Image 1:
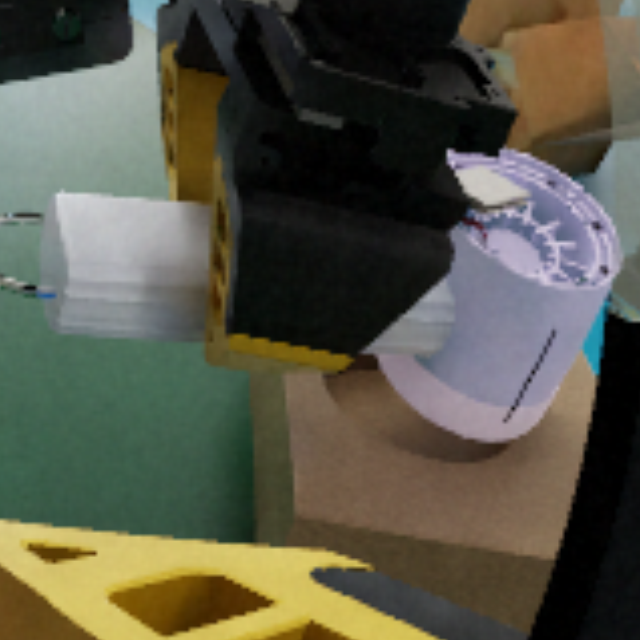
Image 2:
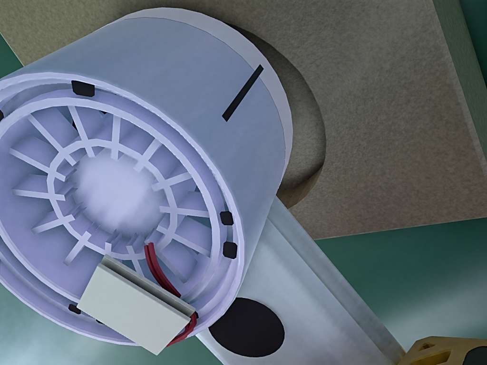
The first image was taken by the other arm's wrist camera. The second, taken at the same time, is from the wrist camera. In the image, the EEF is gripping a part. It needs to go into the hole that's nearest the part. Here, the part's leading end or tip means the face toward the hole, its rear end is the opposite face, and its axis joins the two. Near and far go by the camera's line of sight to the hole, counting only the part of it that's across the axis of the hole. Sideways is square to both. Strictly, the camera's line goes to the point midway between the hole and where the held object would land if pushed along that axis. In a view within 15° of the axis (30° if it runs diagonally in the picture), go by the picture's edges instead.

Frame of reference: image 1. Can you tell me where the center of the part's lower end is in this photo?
x=459, y=364
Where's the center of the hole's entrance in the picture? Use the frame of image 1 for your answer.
x=421, y=393
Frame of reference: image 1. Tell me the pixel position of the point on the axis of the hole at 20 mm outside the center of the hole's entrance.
x=441, y=333
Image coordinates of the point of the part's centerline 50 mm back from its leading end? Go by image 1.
x=524, y=224
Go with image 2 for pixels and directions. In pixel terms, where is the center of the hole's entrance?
x=215, y=129
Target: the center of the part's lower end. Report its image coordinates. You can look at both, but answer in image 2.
x=182, y=122
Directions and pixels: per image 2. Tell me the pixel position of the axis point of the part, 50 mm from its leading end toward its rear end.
x=98, y=217
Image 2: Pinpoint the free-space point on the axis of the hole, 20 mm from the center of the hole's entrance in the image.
x=185, y=165
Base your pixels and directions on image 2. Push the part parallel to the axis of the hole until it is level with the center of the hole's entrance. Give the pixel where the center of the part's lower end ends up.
x=200, y=103
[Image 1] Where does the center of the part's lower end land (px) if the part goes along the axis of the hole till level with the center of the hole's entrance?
x=447, y=397
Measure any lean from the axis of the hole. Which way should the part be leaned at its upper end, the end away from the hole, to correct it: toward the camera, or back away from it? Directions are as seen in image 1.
Back away from it
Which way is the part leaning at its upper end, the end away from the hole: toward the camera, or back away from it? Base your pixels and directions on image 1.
Toward the camera
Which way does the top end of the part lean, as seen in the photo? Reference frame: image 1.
Right
